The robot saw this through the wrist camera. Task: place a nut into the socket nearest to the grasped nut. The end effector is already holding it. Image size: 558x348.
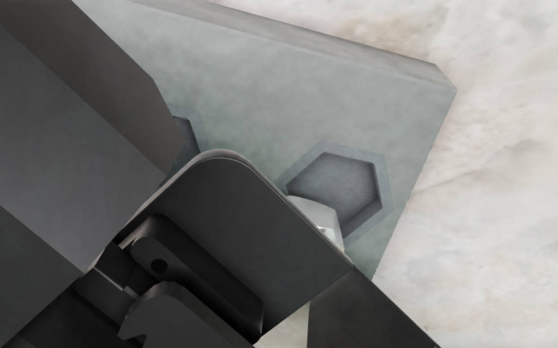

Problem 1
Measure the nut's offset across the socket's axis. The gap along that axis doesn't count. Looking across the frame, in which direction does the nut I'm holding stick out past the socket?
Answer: To the left.

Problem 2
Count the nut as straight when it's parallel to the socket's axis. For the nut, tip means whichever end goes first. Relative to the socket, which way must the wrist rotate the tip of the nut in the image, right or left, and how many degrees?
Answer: Left, 10 degrees

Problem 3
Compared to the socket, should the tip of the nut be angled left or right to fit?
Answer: Left.

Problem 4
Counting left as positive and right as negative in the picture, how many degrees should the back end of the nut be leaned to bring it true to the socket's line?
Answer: -10°

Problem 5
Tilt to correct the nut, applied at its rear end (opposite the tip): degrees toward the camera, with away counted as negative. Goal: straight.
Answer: -2°

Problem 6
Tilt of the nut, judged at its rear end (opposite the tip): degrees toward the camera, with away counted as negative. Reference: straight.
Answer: 2°

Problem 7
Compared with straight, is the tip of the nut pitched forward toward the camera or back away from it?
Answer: The tip is pitched back away from the camera.

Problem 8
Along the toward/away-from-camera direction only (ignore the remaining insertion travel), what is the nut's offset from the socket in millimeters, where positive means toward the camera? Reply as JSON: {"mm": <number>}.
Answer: {"mm": -3}
